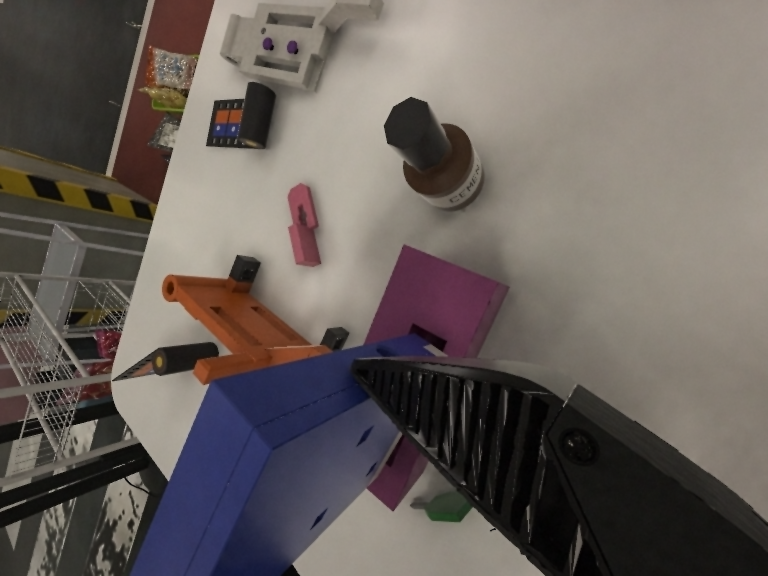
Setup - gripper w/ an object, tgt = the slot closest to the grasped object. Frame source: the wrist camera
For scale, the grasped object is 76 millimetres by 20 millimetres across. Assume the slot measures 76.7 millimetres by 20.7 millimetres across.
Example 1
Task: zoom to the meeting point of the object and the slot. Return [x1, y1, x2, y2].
[110, 146, 540, 576]
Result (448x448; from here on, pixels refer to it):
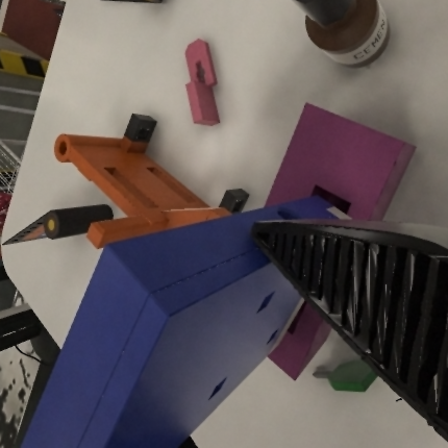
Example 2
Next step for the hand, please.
Twist the object 6° counterclockwise, as seen from its back end. Move the object 3.1 mm up in the image. Then push it straight in.
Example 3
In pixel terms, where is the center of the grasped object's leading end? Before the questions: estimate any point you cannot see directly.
(297, 271)
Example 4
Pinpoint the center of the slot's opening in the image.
(303, 260)
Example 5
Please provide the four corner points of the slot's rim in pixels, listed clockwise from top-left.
(315, 184), (351, 203), (292, 335), (261, 310)
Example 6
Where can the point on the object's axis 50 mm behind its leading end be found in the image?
(237, 311)
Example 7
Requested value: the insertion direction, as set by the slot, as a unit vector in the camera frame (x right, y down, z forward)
[0.47, 0.05, 0.88]
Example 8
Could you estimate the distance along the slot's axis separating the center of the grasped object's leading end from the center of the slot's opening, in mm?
8.0 mm
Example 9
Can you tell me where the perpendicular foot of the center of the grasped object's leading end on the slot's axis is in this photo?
(297, 264)
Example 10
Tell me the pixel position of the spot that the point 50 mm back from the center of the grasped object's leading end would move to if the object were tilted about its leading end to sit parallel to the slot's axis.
(236, 311)
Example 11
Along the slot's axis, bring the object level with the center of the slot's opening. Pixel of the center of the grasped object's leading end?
(304, 266)
